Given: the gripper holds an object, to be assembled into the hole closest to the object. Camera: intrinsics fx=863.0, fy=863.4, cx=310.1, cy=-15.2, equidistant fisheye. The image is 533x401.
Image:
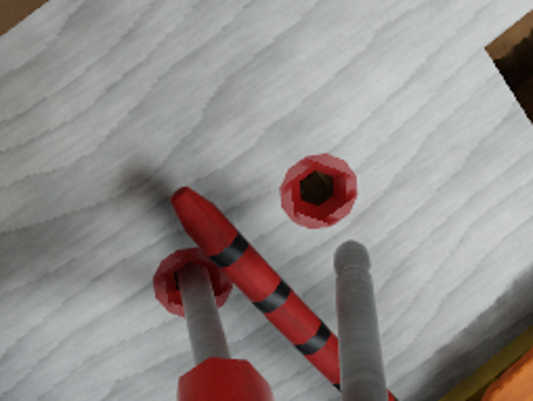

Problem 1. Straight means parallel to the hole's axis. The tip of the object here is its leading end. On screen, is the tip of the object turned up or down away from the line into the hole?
up
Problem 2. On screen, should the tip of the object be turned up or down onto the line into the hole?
down
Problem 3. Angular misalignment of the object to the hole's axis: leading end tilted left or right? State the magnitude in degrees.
12 degrees right
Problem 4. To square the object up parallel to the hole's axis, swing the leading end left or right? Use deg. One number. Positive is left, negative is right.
12
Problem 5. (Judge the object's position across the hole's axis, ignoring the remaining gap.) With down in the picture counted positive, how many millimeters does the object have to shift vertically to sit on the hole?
-2.0 mm
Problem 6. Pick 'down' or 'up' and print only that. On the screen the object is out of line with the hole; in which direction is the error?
down
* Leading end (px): (350, 244)
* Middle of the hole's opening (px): (319, 192)
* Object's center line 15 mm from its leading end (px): (357, 321)
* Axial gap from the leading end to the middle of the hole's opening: 13.2 mm
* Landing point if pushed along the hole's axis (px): (323, 206)
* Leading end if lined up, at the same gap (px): (346, 229)
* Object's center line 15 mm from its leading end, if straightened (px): (390, 301)
